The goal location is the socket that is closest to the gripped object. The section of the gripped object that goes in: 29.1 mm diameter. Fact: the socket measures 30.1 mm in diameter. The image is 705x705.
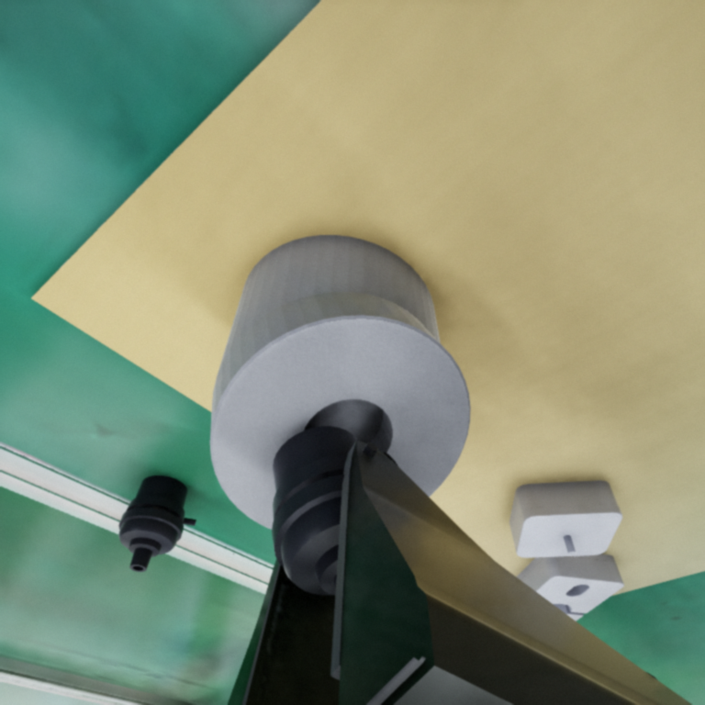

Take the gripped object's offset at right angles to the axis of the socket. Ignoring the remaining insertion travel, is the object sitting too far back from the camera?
Yes.
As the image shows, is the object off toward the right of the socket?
No
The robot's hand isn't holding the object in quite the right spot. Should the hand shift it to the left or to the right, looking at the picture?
It should shift it to the right.
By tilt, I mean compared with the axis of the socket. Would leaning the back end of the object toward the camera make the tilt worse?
No
